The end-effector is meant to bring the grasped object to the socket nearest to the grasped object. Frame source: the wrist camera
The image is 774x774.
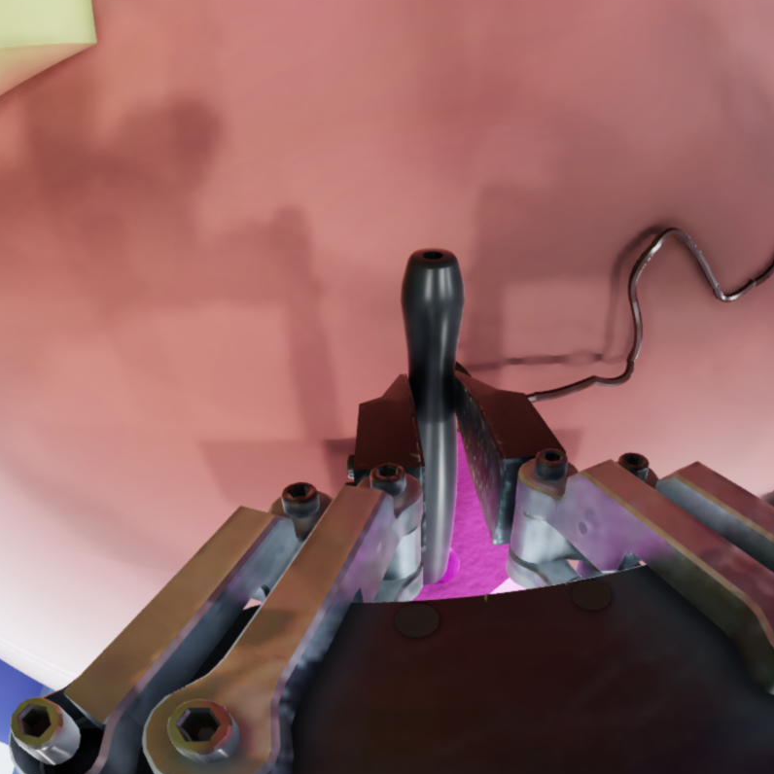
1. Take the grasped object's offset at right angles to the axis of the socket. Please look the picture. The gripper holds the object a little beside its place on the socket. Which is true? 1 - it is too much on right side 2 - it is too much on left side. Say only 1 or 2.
2
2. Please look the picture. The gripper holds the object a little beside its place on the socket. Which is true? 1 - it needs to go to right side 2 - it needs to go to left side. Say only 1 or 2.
1
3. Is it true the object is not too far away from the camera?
Yes
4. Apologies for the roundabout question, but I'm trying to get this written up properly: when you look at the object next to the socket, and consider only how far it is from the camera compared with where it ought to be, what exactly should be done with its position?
Move it farther from the camera
